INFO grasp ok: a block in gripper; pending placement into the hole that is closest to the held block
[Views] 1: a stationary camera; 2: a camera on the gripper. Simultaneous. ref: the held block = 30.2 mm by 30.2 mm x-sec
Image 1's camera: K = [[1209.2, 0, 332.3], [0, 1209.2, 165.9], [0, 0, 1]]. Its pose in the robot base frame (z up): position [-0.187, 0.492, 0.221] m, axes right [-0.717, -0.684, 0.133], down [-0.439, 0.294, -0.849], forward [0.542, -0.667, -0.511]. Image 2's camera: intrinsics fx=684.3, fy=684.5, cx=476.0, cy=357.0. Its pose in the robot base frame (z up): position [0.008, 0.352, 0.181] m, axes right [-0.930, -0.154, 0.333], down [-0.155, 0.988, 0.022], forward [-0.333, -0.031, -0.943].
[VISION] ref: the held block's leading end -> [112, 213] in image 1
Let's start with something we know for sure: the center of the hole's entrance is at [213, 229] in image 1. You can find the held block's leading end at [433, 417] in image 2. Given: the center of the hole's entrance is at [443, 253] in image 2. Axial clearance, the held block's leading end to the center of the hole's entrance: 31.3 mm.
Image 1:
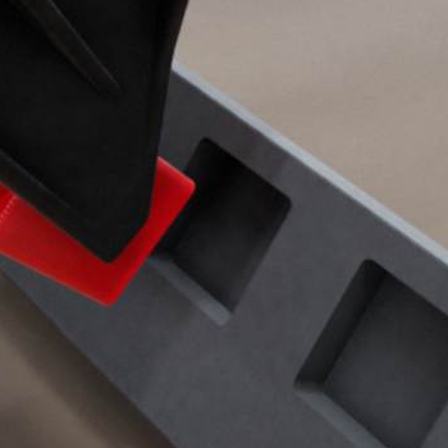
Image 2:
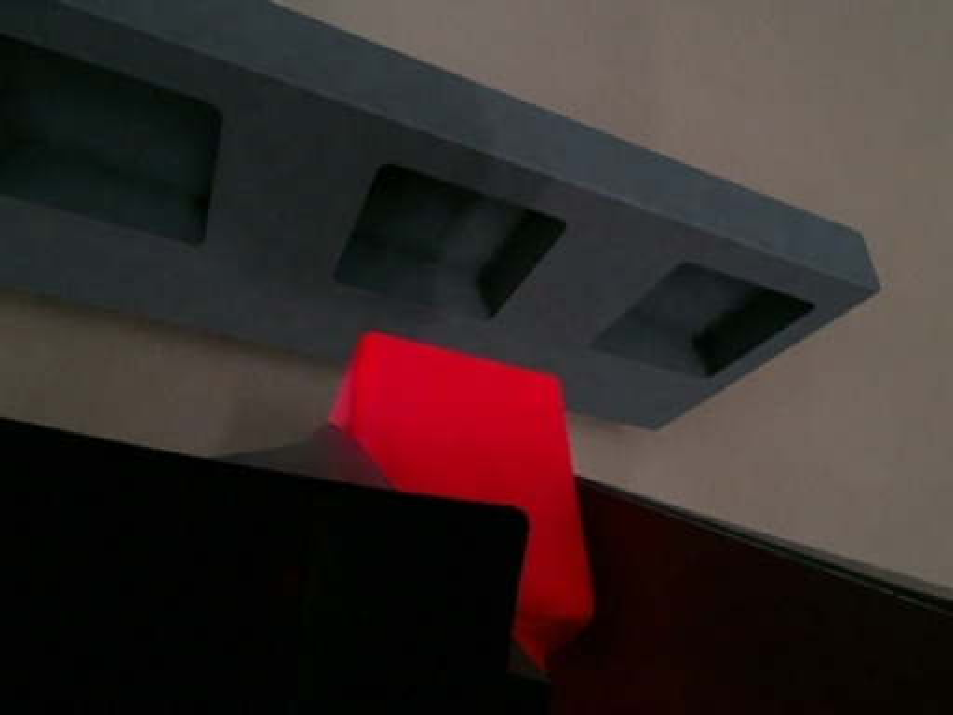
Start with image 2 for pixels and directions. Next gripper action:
Tilt the block's rear end 13 degrees farther from the camera, pivoting on its leading end. Turn it 2 degrees clockwise, as seen from its rear end. Shift the block 1.8 mm closer to the camera. Then guide it straight in.
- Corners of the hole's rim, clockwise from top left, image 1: [203, 134], [294, 201], [223, 329], [138, 253]
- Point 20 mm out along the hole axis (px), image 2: [438, 350]
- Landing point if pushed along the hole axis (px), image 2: [441, 260]
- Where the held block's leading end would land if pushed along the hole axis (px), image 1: [210, 236]
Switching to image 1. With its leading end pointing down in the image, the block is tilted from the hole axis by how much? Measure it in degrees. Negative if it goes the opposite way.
13
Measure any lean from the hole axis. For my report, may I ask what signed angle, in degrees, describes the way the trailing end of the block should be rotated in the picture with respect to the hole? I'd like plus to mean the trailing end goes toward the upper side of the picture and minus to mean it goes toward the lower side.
-13°
